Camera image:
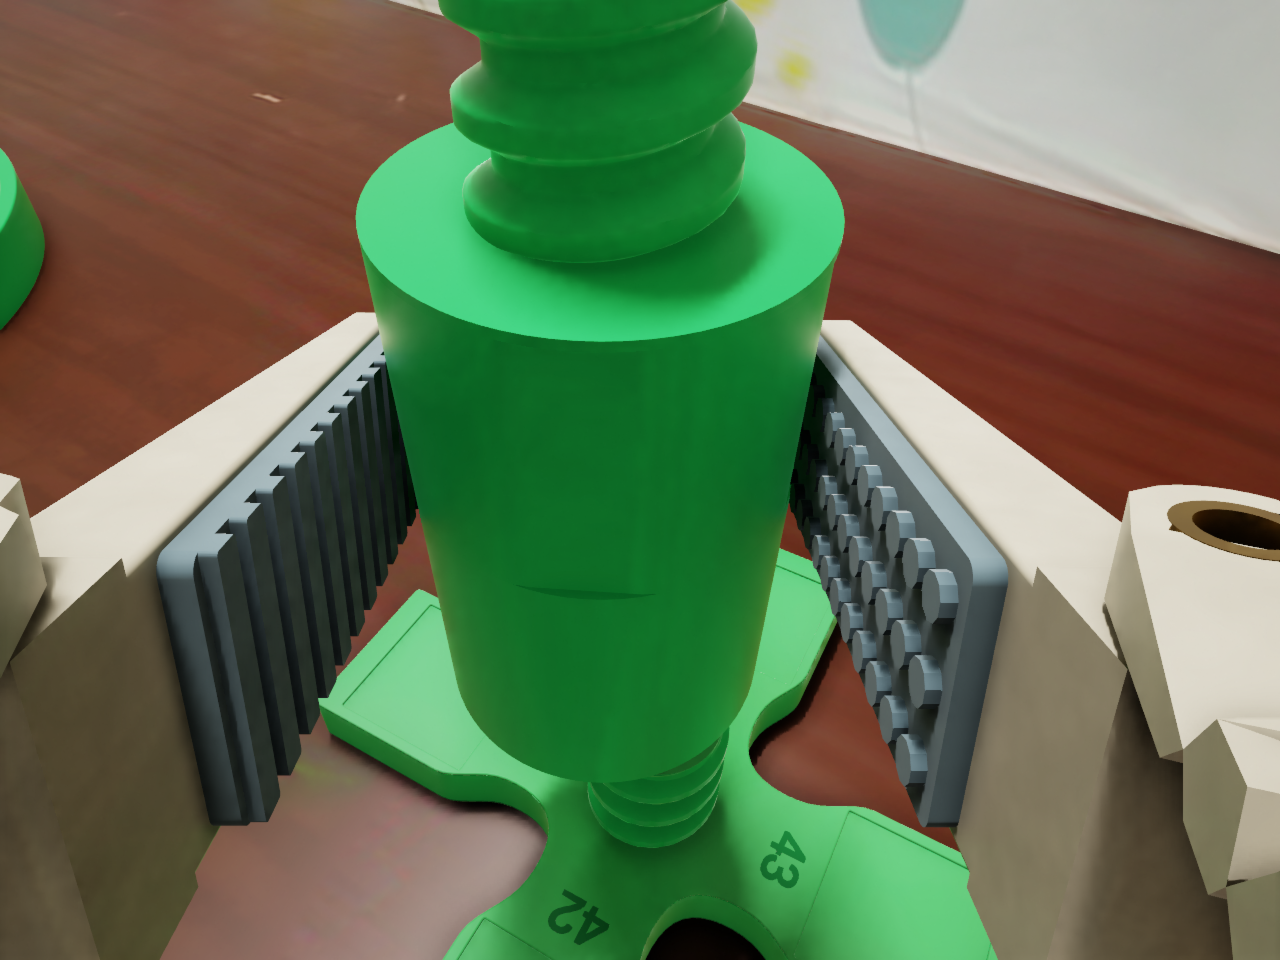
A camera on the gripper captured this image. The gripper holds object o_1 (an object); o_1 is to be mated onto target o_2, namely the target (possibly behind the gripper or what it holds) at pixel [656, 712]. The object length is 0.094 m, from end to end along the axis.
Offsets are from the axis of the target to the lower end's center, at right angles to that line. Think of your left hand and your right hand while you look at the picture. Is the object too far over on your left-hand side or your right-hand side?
It's too far over on the left-hand side.
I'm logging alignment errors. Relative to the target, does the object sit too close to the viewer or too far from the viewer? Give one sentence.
It sits too close to the viewer.
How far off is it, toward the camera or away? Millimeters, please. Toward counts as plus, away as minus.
+3.5 mm
